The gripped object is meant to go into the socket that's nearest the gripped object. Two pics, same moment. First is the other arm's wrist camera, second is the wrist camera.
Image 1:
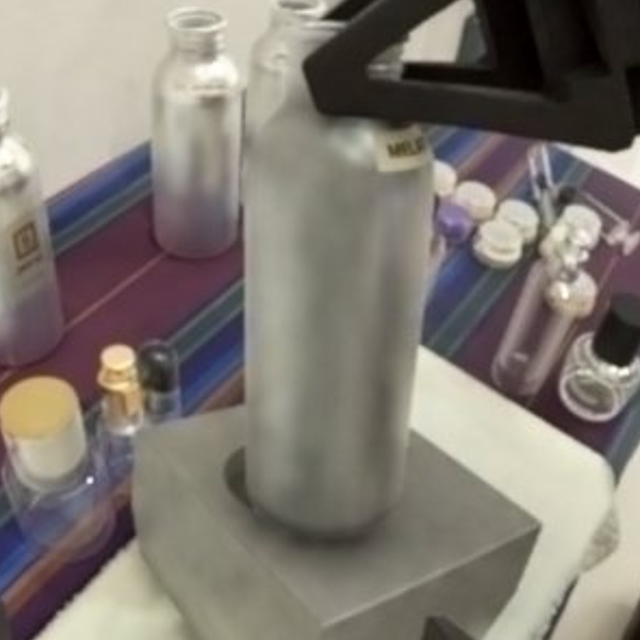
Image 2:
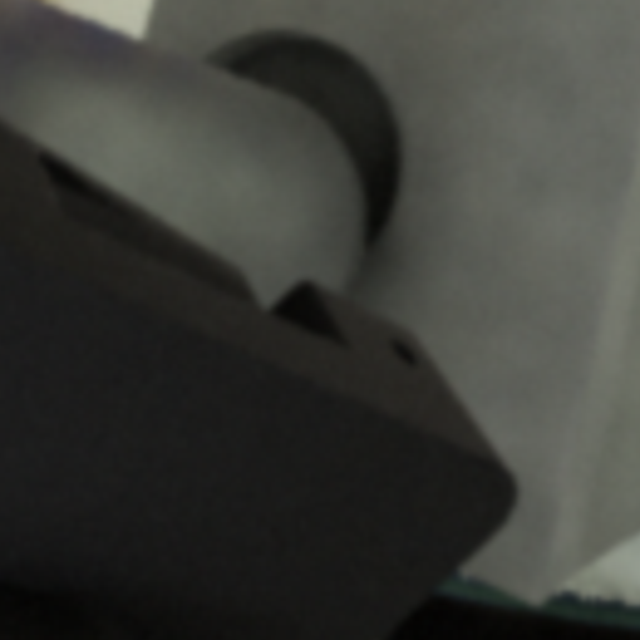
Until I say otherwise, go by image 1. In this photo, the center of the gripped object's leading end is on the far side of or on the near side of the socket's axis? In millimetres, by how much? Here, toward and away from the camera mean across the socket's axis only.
near side, 10 mm
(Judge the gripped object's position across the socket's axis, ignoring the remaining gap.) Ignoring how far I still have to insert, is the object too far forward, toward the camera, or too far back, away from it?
It's too far forward.
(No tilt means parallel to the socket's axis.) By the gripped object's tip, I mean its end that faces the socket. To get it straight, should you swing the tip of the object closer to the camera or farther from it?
closer
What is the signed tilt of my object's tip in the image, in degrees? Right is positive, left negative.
6°
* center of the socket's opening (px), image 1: [298, 478]
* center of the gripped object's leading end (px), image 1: [323, 489]
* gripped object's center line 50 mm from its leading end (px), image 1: [331, 362]
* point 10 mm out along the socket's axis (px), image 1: [302, 455]
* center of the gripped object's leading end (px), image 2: [250, 217]
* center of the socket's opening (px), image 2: [274, 155]
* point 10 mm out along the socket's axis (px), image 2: [256, 150]
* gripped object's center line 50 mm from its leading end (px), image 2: [114, 189]
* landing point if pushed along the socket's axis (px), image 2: [258, 218]
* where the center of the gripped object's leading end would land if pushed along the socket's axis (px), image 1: [321, 499]
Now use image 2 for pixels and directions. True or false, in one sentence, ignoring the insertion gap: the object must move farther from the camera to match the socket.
False, it must not move farther from the camera.
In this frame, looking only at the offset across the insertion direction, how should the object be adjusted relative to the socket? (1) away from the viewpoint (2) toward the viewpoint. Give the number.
2
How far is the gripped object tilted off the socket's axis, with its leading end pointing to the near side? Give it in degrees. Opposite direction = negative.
7
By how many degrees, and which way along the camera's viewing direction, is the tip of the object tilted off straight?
7° toward the camera
